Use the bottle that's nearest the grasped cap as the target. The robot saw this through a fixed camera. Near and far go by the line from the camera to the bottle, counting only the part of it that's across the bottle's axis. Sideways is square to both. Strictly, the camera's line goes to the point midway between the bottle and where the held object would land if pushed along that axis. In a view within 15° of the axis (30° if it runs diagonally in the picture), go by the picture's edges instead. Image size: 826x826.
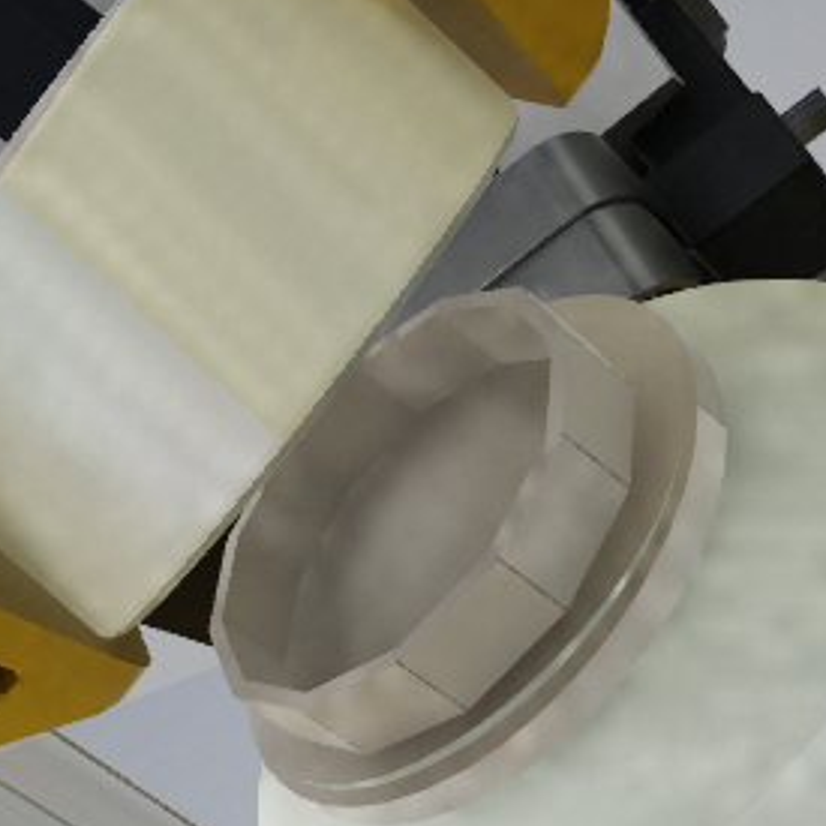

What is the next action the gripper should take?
Swing the grasped cap's rear end 21° to the near side, pivoting on its leading end. Shift the grasped cap 3.5 mm toward the bottom of the picture and 6.0 mm to the far side. Then guide it straight on.
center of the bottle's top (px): (372, 496)
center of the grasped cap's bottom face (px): (312, 389)
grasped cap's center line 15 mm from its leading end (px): (137, 250)
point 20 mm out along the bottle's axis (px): (166, 346)
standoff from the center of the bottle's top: 12.0 mm
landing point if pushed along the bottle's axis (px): (435, 482)
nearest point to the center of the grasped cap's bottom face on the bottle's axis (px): (252, 409)
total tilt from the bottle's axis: 21°
